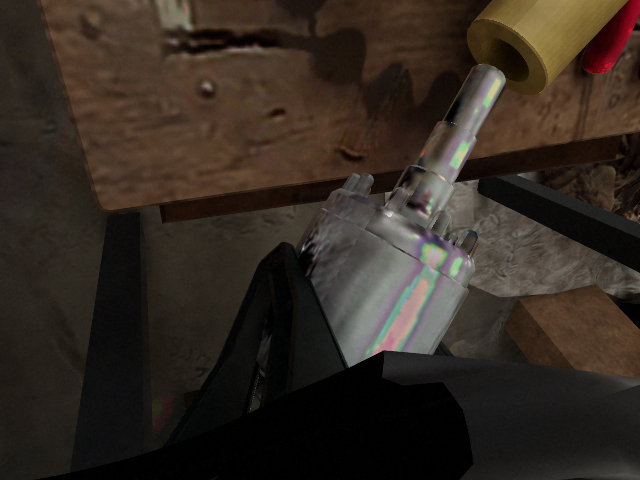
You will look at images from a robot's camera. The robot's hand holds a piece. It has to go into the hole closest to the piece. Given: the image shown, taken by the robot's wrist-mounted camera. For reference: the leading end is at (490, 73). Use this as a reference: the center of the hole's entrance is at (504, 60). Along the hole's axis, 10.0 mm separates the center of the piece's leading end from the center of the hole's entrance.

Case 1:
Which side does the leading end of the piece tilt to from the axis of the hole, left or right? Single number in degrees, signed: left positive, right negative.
13.6
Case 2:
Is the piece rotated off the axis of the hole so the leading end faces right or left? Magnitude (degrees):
left, 13.6 degrees
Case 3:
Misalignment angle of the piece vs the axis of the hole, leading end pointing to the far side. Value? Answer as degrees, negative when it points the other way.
1.8
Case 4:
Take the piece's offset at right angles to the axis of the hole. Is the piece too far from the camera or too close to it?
Too close to the camera, by 8.7 mm.
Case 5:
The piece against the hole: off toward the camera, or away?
toward the camera
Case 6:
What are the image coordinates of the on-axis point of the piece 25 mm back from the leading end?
(450, 143)
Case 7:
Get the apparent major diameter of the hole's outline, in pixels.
59 px
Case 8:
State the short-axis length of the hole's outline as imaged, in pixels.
29 px
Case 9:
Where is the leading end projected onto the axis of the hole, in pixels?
(483, 82)
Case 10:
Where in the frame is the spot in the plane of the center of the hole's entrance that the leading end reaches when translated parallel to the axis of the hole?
(512, 48)
